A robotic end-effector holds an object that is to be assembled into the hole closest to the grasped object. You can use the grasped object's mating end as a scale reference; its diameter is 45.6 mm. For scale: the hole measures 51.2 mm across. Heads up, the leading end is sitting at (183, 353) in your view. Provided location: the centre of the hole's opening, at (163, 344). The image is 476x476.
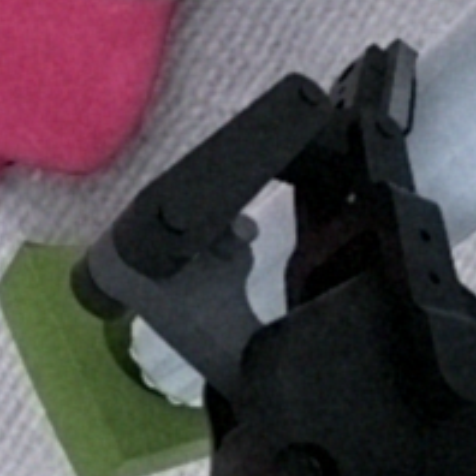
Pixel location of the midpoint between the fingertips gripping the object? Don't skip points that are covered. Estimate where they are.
(453, 128)

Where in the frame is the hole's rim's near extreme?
(128, 377)

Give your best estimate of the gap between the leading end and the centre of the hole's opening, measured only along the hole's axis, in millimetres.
5.0

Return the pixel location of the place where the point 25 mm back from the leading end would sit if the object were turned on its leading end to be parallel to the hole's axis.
(217, 320)

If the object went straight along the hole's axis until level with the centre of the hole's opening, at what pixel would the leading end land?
(177, 359)

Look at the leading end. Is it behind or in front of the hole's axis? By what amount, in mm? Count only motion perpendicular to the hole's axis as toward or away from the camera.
1.5 mm in front

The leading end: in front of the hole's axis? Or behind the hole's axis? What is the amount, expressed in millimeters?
1.5 mm in front

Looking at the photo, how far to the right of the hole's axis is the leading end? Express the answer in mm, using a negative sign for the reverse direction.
7.9

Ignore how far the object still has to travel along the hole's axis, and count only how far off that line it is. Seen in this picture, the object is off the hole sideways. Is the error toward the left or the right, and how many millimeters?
Toward the right, 7.9 mm

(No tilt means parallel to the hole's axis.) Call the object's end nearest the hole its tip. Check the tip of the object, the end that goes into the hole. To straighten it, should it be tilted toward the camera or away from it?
Toward the camera

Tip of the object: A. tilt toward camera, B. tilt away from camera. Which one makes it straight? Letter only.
A
